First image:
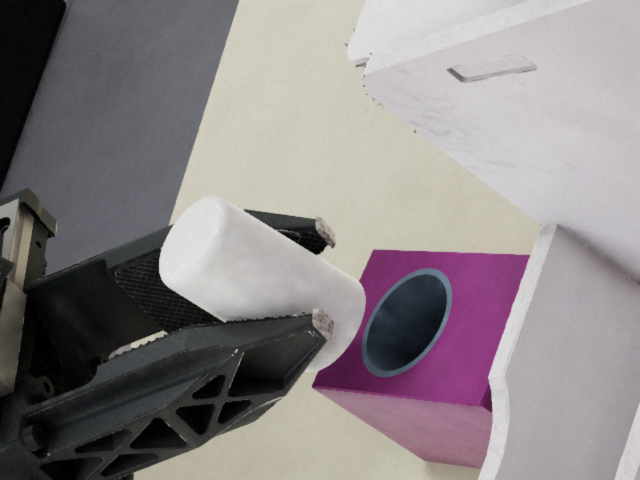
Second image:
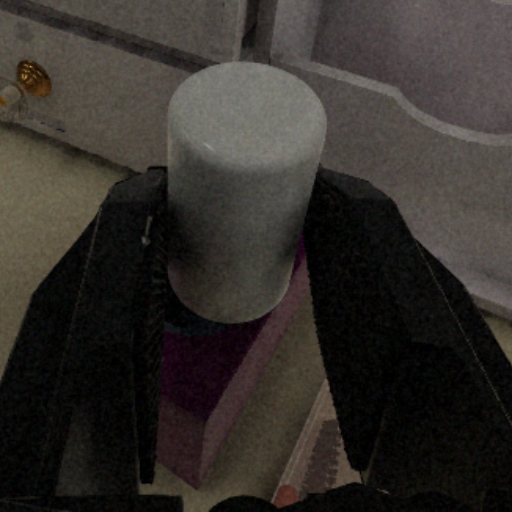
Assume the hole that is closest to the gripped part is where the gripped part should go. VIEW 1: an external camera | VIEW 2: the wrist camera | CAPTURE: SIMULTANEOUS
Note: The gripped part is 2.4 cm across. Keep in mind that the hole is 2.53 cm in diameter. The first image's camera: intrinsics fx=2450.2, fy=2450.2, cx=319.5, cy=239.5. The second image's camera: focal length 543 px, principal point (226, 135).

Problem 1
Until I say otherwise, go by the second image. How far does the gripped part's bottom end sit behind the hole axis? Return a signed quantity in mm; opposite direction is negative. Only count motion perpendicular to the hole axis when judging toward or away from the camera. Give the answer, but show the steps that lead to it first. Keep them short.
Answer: The second image: leading end at (229, 266), hole at (195, 277)
The first image: leading end at (330, 325), hole at (406, 322)
Let g be the gap along the axis, d the offset away from the second image's camera, and s the offset to the right in the second image
s ≈ 6.9 mm
In the second image it looks 2.3 mm out along the axis: 0.56 g + 0.83 d - 0.04 s = 2.3
In the first image it looks 13.8 mm out along the axis: 0.83 g - 0.39 d - 0.41 s = 13.8
Solving: g = 16.3 mm, d = -7.9 mm
Answer: -7.9

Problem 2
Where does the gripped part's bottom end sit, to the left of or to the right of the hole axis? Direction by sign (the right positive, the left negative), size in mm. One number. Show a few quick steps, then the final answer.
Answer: Leading end at (229, 266), hole at (195, 277)
Gap along the axis ≈ 16.4 mm
Pushed straight in, it lands at (223, 311)
Its miss has a component of 30.9 px to the right
Scale that way ≈ 4.5 px/mm
Offset = 30.9 / 4.5 = 6.9 mm
Answer: 6.9

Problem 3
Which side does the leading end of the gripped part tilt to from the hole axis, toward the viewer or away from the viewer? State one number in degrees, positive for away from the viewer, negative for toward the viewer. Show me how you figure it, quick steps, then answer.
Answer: If it were straight, the gripped part would be seen about 35° from end-on
It's seen about 32° from end-on
Its tail end leans 35 - 32 = 3° toward the viewer, so its leading end points away from the viewer
Answer: 3
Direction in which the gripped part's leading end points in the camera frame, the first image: [0.74, 0.47, 0.49]
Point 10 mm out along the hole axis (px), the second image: (197, 250)
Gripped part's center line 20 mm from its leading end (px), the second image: (236, 203)
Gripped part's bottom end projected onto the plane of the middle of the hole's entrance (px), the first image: (379, 358)

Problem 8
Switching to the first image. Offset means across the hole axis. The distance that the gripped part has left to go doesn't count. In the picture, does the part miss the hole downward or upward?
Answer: It misses downward in the picture.

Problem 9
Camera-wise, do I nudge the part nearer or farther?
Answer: nearer

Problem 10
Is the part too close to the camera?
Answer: No.
